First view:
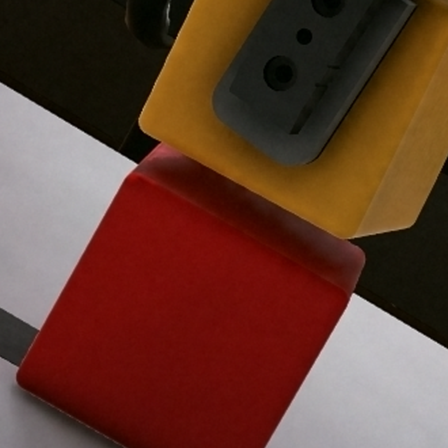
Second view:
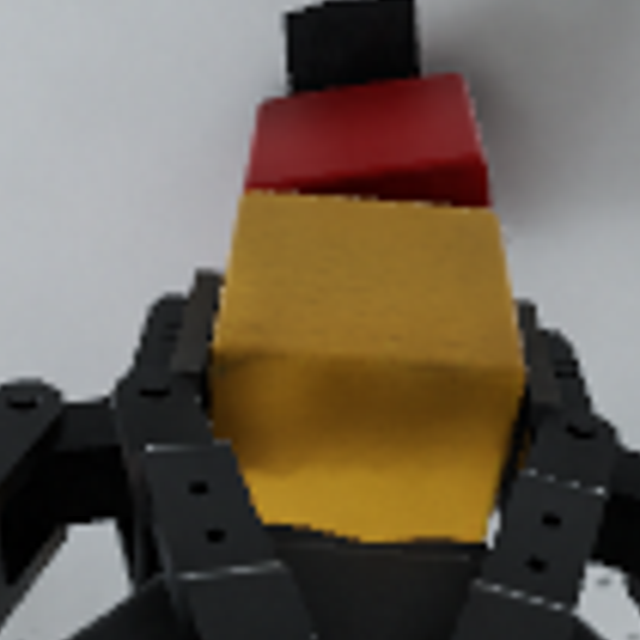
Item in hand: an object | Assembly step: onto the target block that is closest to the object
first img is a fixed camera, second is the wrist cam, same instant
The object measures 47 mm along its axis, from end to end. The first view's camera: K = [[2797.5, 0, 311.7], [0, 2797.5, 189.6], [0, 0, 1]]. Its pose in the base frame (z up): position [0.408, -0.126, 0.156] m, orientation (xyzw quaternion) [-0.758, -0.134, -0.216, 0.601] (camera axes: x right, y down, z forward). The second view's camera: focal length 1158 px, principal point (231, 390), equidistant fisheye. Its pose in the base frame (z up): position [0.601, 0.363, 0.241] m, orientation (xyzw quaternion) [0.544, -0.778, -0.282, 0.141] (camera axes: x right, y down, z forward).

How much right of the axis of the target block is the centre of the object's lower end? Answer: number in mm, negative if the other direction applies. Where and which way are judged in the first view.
+0.6
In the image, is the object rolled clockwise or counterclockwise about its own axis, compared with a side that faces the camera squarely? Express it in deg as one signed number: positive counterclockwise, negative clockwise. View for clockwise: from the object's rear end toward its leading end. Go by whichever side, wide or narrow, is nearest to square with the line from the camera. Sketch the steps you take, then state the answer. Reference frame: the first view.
Across its leading end, its midline runs from (173, 126) to (380, 237)
Square to the camera, that would run from (166, 128) to (384, 234)
So it's rolled about 15° clockwise
So: -15
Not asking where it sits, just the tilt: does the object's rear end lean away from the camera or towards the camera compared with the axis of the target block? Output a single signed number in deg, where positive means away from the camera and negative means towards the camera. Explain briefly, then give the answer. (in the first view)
If it were straight, the object would be seen about 79° from end-on
It's seen about 80° from end-on
Its rear end leans 80 - 79 = 1° away from the camera, so its leading end points towards the camera
So: +1
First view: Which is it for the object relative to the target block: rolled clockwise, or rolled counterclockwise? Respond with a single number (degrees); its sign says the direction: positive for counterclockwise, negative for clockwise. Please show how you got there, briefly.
Across its leading end, its midline runs from (173, 126) to (380, 237)
Matched to the target block, that would run from (167, 128) to (384, 234)
So it's rolled about 13° clockwise
So: -13
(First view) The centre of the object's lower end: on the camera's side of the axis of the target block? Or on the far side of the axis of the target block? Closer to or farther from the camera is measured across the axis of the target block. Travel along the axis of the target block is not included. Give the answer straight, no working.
Far side
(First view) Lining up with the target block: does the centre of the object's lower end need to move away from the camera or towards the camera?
Towards
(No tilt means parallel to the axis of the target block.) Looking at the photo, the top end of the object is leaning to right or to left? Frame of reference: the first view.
left
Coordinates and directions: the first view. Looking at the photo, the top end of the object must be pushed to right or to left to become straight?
right
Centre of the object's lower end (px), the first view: (275, 181)
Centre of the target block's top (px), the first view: (254, 212)
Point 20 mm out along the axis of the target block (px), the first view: (305, 123)
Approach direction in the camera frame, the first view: [-0.49, 0.85, 0.18]
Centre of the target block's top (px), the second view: (379, 283)
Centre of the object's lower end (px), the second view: (359, 301)
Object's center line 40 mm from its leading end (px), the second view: (357, 445)
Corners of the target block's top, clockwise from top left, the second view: (239, 193), (485, 159), (506, 366), (285, 393)
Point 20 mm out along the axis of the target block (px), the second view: (381, 340)
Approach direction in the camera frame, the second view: [0.09, -0.59, 0.80]
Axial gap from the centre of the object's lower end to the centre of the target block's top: 6.5 mm
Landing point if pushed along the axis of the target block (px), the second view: (359, 283)
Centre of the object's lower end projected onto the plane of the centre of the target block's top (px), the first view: (259, 210)
